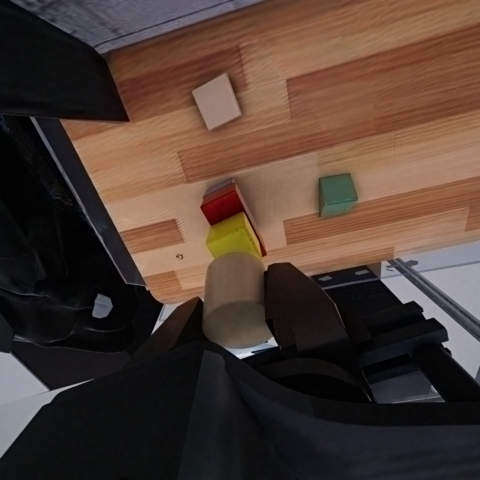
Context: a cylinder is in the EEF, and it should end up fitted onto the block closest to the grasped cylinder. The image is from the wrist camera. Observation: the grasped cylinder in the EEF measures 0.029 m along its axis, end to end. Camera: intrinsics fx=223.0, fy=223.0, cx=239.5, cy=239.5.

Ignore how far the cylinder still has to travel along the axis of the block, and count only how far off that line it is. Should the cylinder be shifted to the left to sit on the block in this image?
Yes
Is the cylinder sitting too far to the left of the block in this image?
No
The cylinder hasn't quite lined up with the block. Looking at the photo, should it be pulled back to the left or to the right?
It should be pulled back to the left.
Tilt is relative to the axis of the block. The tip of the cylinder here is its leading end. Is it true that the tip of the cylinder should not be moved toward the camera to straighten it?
Yes
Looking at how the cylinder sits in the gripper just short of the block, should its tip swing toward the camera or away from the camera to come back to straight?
Its tip should swing 6° away from the camera.
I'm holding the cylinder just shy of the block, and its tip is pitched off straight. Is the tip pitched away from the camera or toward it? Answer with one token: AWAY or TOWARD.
TOWARD
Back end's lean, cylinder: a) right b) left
a
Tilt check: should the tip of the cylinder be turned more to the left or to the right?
right
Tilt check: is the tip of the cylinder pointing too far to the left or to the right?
left
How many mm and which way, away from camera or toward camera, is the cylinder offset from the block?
9.7 mm toward the camera.
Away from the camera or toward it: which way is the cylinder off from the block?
toward
